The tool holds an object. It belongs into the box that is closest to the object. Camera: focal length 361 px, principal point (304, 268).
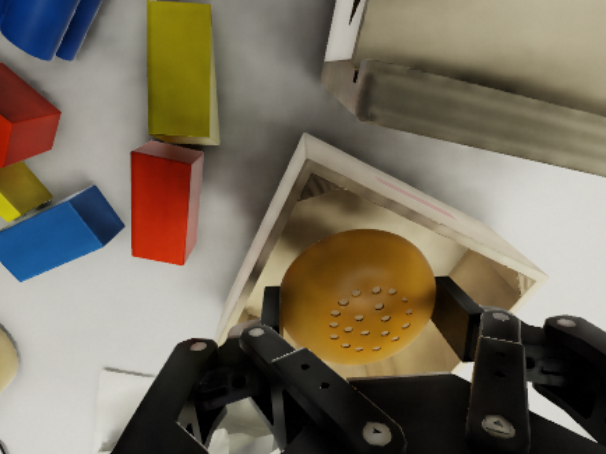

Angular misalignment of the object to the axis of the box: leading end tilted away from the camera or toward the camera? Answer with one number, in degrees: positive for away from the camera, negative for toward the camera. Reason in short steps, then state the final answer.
If it were straight, the object would be seen about 35° from end-on
It's seen about 39° from end-on
Its rear end leans 39 - 35 = 4° away from the camera, so its leading end points toward the camera
Answer: -4

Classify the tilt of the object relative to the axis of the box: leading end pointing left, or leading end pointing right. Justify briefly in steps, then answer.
Leading end at (355, 298)
20 mm back along its center line: (364, 326)
If it were straight, that would be at (361, 325)
The difference has a component of 1.7 px right
At about 2.38 px/mm, that's 1.7 / 2.38 = 0.7 mm
Its rear end leans asin(0.7 / 20) = 2° that way, so its leading end points left
Answer: Left

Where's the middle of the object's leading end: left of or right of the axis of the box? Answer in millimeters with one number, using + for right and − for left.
-0.9

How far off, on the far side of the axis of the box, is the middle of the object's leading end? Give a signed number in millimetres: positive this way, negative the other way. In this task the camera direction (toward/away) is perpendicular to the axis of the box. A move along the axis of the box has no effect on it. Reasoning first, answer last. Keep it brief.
Leading end at (355, 298), box at (364, 327)
Gap along the axis ≈ 7.5 mm
Pushed straight in, it lands at (353, 289)
Its miss has a component of 39.7 px toward the camera
Scale that way ≈ 1.6 px/mm
Offset = 39.7 / 1.6 = 24.8 mm
Answer: -24.8

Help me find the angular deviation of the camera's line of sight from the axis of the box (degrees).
40

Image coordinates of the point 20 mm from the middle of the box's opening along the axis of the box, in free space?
(371, 354)
